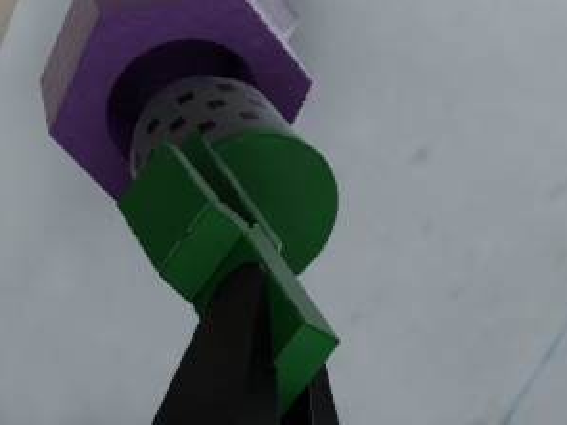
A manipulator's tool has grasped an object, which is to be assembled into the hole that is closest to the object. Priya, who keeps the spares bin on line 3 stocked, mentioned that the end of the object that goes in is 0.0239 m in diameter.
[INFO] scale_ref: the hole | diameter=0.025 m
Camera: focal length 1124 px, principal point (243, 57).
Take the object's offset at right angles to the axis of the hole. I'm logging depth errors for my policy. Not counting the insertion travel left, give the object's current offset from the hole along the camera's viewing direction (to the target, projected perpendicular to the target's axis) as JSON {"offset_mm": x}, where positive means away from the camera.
{"offset_mm": 2.0}
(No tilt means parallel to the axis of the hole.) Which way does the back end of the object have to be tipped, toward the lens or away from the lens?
Away from the lens
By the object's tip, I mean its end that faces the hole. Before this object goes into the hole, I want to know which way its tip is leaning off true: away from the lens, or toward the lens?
Away from the lens
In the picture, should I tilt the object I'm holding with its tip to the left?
No
